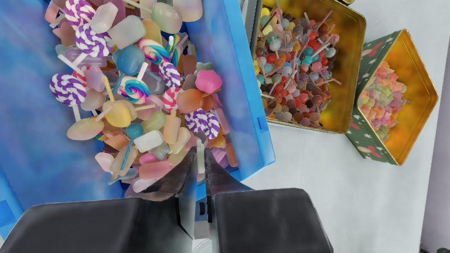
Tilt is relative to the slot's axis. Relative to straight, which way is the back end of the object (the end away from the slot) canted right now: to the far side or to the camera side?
Far side

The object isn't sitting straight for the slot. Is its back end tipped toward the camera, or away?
Away
